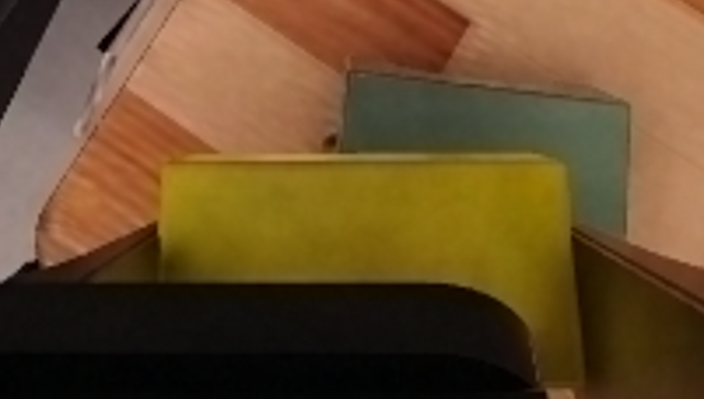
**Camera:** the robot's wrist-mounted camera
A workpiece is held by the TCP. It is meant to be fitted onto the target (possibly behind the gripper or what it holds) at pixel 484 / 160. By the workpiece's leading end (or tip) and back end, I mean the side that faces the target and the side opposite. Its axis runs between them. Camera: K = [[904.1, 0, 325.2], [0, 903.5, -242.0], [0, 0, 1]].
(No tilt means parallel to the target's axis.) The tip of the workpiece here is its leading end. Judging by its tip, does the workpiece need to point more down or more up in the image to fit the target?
up
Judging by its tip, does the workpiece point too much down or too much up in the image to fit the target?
down
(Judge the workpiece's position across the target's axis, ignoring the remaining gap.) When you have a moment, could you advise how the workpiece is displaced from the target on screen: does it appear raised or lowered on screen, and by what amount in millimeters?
Lowered, 6.5 mm
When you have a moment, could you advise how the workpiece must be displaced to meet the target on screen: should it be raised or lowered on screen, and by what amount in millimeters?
Raised, 6.5 mm
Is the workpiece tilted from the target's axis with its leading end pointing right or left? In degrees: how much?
1° right
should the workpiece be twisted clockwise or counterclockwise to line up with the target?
clockwise
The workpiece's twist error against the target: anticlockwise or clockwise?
The twist error is anticlockwise.
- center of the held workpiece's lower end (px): [362, 245]
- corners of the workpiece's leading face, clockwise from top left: [191, 154], [531, 152], [547, 343], [182, 343]
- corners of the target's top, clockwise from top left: [346, 67], [634, 102], [628, 257], [330, 220]
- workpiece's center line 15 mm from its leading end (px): [363, 257]
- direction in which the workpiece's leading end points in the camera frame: [0.02, 0.37, 0.93]
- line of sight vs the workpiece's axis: 7°
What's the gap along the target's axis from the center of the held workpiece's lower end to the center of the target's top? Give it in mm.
Hard to tell when looking along the axis: about 31 to 53 mm. A side view would help.
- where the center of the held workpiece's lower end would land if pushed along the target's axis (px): [357, 193]
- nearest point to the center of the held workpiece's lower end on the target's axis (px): [516, 204]
